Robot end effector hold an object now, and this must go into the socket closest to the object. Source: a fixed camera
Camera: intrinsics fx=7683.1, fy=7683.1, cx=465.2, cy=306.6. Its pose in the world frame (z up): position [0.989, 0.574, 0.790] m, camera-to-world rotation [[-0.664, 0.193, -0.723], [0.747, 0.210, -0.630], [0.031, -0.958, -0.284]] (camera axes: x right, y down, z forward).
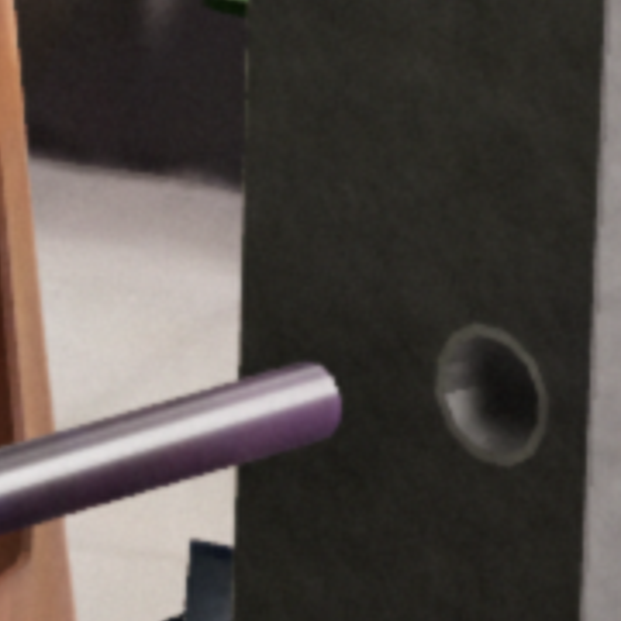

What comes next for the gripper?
Shift the object 5 mm toward the bottom of the picture and 6 mm to the near side. Then guide it straight in.
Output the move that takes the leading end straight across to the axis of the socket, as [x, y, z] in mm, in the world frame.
[0.0, 7.3, -1.6]
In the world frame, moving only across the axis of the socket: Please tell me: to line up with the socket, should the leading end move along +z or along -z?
-z
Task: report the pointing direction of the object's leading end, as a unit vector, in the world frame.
[-1.00, -0.01, 0.01]
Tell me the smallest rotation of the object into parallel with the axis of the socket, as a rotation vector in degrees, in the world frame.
[0, -1, -1]
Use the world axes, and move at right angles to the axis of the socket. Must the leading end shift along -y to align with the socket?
No
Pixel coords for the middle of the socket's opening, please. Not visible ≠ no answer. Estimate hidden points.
(491, 395)
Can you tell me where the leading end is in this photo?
(312, 400)
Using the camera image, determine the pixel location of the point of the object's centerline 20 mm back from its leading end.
(172, 445)
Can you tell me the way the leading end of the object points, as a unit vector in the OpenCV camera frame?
[0.65, -0.20, 0.73]
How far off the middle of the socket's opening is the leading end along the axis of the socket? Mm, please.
18 mm
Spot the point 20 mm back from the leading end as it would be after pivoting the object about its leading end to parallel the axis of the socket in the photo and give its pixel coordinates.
(170, 442)
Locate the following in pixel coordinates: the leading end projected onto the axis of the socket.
(366, 433)
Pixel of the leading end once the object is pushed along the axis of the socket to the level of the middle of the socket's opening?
(437, 363)
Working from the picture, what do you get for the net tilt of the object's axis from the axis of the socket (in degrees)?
1°
